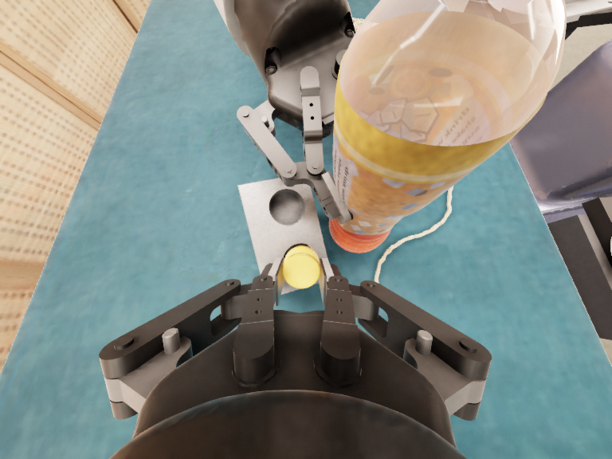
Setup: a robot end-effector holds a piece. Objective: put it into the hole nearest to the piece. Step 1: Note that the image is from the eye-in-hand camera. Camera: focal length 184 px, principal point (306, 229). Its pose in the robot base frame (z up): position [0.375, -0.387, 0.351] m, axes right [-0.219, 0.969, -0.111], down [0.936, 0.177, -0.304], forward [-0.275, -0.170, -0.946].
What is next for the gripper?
Swing the piece's tail end 12° right and 11° up in the image, pivoting on its leading end. Then slide it straight in.
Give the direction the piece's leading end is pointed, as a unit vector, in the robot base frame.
[-0.43, -0.21, -0.88]
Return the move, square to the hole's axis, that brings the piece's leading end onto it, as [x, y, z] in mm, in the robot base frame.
[-0.1, 0.6, -0.2]
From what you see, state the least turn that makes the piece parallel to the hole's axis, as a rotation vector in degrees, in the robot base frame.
[-8, -12, 7]
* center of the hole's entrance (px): (300, 261)
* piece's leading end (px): (301, 262)
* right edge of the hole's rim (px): (318, 260)
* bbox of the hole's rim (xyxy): [282, 243, 318, 279]
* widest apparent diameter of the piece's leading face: 35 px
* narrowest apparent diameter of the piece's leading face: 33 px
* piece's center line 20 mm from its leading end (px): (301, 271)
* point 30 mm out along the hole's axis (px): (308, 267)
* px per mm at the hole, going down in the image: 1.1
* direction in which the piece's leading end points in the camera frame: [-0.01, -0.17, 0.99]
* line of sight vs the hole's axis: 14°
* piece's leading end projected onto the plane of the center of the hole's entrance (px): (300, 261)
